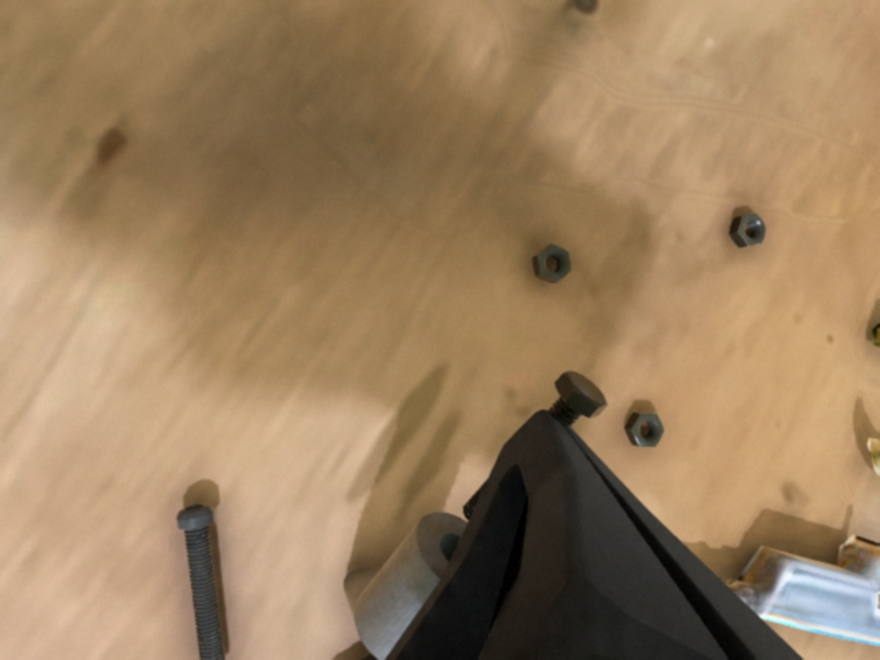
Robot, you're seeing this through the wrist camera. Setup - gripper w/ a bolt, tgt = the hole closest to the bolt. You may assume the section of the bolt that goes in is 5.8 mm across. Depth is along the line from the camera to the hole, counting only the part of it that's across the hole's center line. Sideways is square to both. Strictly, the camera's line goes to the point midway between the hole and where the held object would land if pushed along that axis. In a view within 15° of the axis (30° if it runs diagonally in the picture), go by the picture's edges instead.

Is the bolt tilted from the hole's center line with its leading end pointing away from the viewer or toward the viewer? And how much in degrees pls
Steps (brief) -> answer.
If it were straight, the bolt would be seen about 54° from end-on
It's seen about 57° from end-on
Its back end leans 57 - 54 = 3° away from the viewer, so its leading end points toward the viewer
Final answer: Toward, 3°

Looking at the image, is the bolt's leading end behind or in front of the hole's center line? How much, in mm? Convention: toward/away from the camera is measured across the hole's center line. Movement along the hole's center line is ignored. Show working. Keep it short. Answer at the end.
Leading end at [472, 515], hole at [457, 550]
Gap along the axis ≈ 5.0 mm
Pushed straight in, it lands at [460, 529]
Its miss has a component of 17.7 px away from the viewer
Scale that way ≈ 2.82 px/mm
Offset = 17.7 / 2.82 = 6.3 mm
Final answer: Behind, 6.3 mm

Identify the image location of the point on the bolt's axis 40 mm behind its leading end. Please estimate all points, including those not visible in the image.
[584, 390]

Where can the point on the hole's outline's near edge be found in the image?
[448, 561]

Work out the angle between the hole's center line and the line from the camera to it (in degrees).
51°

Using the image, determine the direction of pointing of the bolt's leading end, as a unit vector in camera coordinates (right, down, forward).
[-0.55, 0.75, 0.38]

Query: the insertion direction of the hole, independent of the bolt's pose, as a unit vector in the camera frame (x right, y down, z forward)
[-0.51, 0.75, 0.42]
